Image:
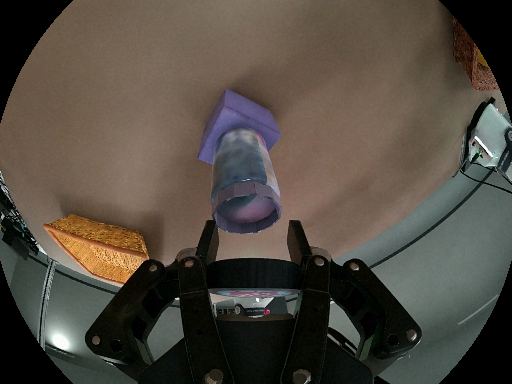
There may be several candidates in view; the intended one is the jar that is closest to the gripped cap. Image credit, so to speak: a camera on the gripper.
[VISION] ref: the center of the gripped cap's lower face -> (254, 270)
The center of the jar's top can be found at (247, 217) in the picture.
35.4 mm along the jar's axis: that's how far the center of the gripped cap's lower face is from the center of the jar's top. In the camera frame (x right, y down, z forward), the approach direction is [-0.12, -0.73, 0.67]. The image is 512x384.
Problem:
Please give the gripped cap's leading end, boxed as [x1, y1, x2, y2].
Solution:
[207, 257, 301, 279]
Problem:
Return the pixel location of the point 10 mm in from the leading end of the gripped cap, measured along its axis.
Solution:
(253, 288)
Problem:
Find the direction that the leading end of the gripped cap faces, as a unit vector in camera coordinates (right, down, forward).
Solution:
[0.00, -0.79, 0.61]
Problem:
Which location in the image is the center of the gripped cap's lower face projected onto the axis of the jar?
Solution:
(253, 269)
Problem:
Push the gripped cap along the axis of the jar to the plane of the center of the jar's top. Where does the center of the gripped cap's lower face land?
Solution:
(247, 219)
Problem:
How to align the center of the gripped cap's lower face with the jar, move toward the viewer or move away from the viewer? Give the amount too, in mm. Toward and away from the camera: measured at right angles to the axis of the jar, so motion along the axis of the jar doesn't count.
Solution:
toward, 2.5 mm
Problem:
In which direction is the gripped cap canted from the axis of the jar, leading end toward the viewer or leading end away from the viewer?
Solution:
toward
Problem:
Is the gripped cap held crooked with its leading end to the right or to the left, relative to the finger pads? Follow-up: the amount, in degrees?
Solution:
right, 1°
